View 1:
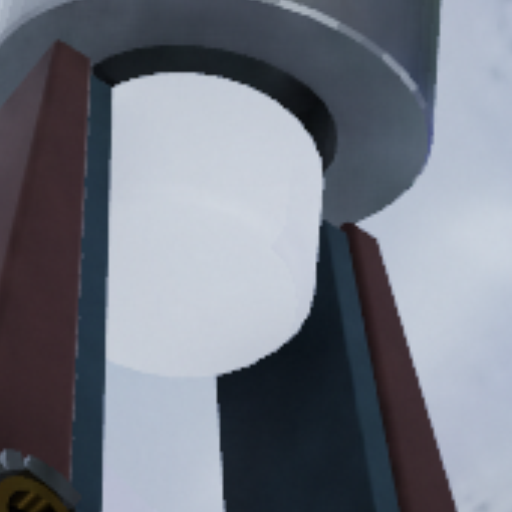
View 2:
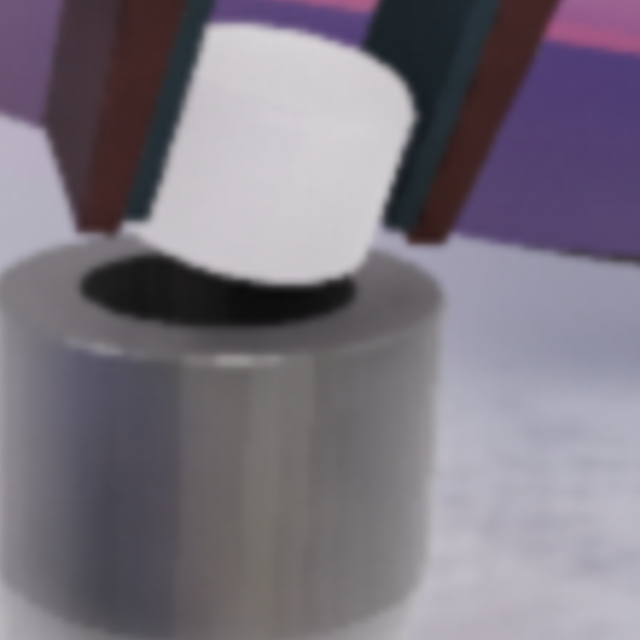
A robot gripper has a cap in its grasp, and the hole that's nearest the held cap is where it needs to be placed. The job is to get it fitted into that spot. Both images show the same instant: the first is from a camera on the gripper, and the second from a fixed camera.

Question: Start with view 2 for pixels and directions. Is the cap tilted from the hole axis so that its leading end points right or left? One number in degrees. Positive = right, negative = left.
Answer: -11

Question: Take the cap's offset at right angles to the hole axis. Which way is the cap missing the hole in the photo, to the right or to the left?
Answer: It's missing it to the right.

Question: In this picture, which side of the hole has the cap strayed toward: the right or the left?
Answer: It has strayed toward the right.

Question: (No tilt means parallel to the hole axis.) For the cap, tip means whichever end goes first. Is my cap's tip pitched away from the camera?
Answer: Yes.

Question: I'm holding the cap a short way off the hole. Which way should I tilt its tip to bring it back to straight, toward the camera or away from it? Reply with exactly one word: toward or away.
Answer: toward
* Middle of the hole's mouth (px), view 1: (202, 128)
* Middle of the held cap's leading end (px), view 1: (191, 172)
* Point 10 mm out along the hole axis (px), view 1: (189, 205)
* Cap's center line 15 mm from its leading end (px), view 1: (175, 276)
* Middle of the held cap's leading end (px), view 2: (242, 223)
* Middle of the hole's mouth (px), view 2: (218, 286)
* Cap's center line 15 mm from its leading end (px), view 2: (272, 96)
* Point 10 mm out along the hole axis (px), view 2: (220, 198)
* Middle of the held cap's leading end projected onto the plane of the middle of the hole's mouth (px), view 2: (240, 290)
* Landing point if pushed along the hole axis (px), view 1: (201, 113)

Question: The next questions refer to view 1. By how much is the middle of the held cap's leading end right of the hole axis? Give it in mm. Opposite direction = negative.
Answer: -0.4

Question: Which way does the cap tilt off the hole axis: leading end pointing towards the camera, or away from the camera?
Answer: Away

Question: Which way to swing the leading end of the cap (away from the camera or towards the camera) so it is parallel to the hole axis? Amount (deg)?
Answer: Towards, 15°
